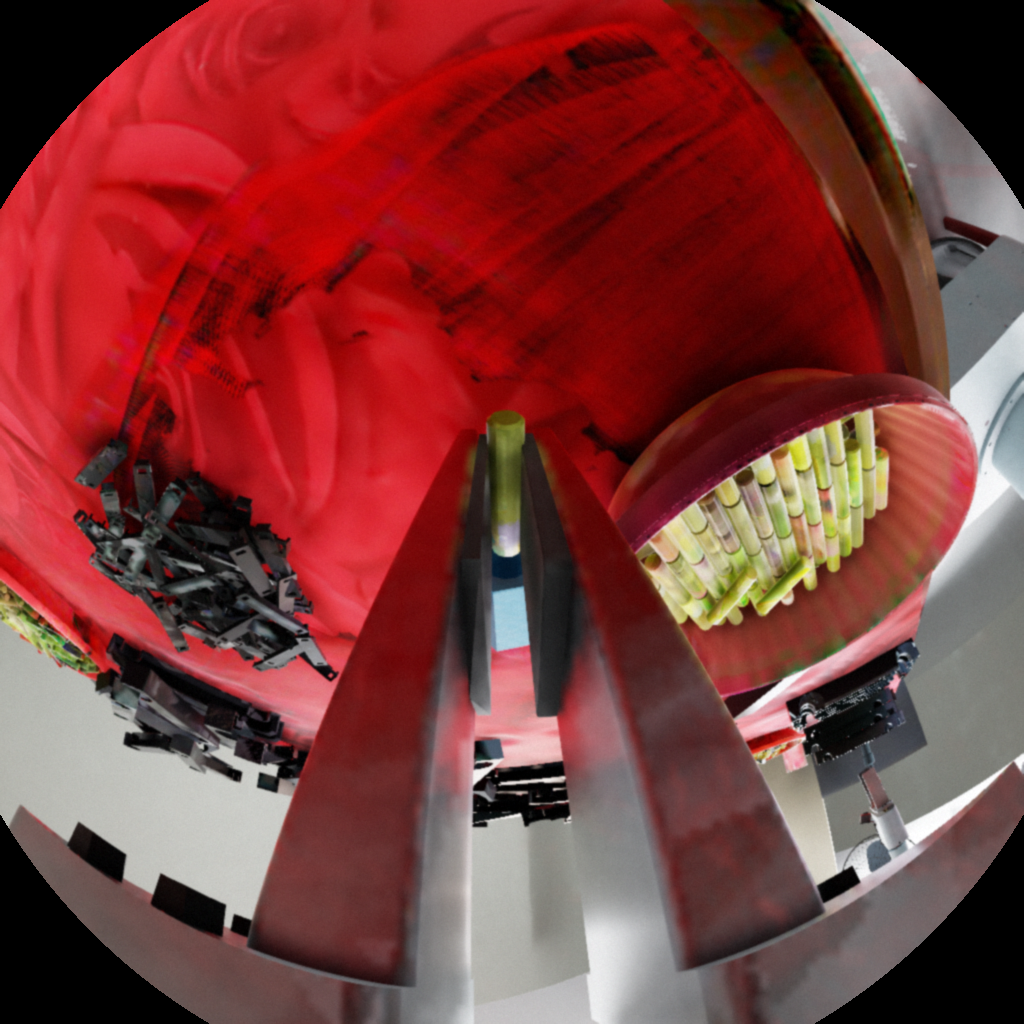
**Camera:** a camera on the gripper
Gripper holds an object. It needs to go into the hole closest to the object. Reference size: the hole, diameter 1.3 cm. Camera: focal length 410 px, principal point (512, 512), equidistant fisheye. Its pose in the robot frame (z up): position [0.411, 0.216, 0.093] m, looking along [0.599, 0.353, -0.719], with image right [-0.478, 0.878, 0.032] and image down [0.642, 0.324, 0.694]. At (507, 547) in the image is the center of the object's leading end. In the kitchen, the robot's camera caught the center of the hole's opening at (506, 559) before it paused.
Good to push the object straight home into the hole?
Yes. It's lined up and straight, so slide it straight in.
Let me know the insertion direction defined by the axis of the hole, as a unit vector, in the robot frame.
[0.88, 0.48, 0.00]
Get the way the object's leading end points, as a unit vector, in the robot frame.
[0.88, 0.48, 0.03]
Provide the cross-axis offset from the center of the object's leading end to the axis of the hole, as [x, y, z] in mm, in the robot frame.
[0.1, -0.1, -1.9]
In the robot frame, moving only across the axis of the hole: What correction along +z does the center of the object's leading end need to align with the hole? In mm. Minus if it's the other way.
-1.9
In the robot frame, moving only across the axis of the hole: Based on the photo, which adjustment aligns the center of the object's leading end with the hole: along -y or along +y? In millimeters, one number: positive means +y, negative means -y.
-0.1
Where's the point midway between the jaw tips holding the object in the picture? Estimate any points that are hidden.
(506, 491)
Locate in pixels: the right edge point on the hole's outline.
(530, 559)
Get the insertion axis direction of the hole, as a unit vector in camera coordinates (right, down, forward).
[0.00, 0.72, 0.69]
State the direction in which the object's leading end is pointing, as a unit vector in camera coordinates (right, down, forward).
[0.00, 0.74, 0.68]
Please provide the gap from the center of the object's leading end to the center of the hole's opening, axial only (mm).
7.1
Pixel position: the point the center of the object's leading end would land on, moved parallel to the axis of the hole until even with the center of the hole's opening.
(507, 565)
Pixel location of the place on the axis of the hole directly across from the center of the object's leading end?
(506, 542)
